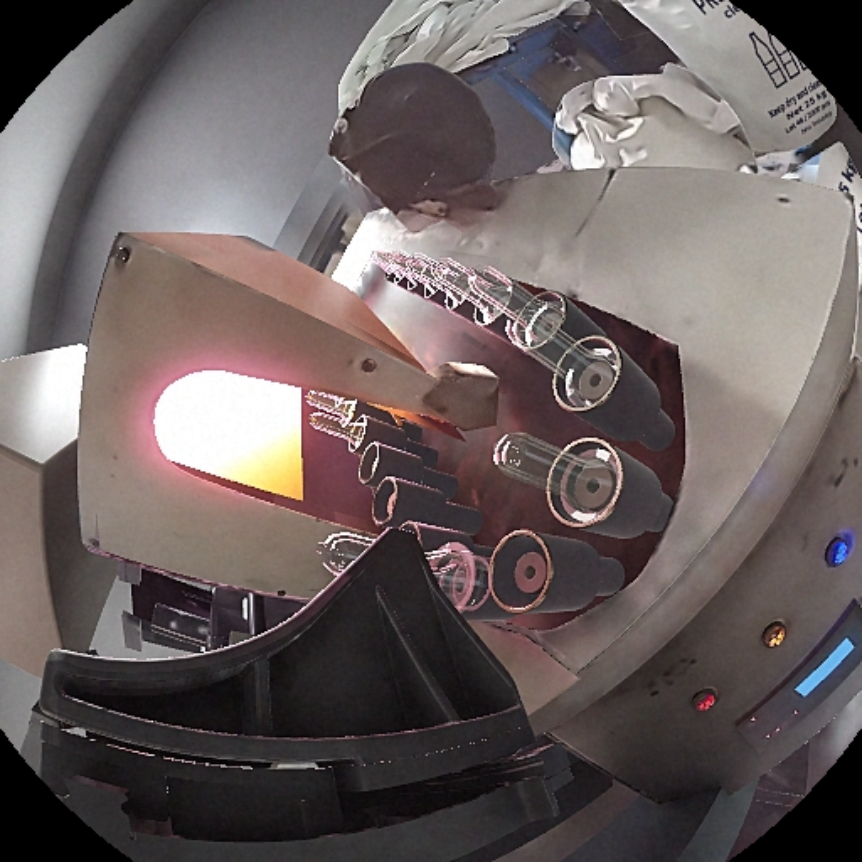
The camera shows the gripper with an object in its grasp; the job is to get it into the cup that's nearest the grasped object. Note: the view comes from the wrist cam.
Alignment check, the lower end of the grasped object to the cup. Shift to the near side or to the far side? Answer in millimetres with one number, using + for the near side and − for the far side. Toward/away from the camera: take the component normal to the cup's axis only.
+9.5

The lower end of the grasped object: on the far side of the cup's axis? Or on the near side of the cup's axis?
far side

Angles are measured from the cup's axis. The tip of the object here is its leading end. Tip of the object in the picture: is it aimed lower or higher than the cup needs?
lower
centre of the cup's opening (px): [517, 571]
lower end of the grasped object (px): [471, 582]
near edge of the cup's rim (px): [547, 572]
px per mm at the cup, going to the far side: 1.6
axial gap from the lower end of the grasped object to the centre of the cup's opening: 18.7 mm
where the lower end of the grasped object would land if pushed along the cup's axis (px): [501, 584]
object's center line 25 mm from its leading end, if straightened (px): [423, 578]
